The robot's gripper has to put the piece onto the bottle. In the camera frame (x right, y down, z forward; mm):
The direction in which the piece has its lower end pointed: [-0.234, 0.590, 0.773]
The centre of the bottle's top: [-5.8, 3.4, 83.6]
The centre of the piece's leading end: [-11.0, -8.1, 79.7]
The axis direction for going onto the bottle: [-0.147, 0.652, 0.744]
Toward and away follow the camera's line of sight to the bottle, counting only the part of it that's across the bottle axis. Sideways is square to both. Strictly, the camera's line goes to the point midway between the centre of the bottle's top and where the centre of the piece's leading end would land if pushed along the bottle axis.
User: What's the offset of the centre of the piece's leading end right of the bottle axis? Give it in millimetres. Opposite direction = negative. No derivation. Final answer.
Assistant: -6.7
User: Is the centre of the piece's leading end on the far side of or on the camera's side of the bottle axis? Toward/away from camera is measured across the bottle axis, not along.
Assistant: far side
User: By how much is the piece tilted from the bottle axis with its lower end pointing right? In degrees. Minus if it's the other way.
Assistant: -5
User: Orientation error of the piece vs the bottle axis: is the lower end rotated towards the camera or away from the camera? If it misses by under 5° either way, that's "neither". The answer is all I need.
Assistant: neither
